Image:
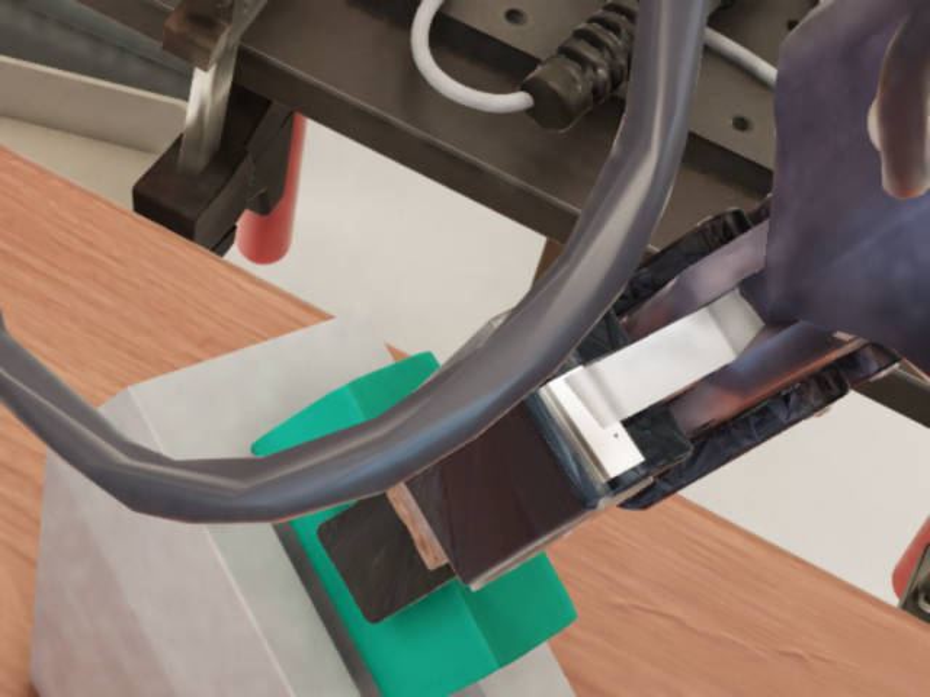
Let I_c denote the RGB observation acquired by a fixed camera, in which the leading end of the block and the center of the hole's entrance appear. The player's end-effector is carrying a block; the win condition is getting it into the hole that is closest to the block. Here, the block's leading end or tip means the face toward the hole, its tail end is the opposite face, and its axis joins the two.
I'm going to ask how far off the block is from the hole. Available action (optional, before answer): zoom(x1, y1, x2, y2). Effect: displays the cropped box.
zoom(180, 207, 670, 697)
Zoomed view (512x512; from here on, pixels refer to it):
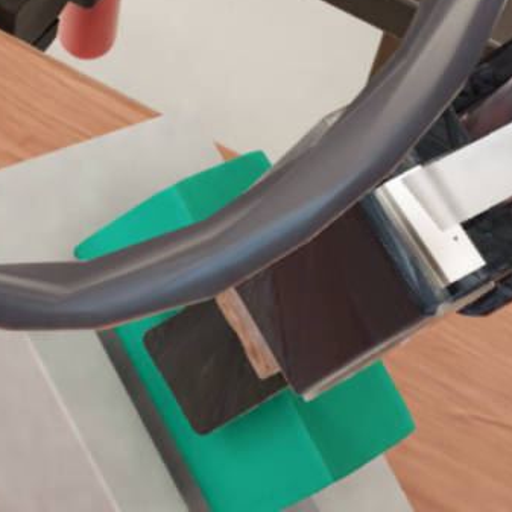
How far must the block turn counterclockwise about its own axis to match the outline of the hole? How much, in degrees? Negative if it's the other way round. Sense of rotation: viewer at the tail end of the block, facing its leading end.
-1
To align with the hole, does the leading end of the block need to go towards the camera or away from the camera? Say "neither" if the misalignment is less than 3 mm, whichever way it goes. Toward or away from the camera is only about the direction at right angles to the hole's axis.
neither
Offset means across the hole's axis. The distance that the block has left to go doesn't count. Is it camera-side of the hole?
No.
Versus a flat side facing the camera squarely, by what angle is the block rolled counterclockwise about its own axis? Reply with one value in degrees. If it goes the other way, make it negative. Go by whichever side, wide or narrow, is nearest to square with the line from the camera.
-2
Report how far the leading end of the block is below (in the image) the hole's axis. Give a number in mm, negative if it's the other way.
-5.2
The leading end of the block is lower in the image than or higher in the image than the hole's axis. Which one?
higher
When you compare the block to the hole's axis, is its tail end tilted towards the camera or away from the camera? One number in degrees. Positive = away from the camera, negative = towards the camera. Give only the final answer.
-1
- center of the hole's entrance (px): (195, 398)
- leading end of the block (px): (192, 367)
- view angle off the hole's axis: 49°
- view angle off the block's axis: 48°
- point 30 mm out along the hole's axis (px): (306, 335)
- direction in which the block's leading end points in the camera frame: [-0.67, 0.43, 0.60]
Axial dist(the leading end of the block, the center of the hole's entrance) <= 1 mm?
yes
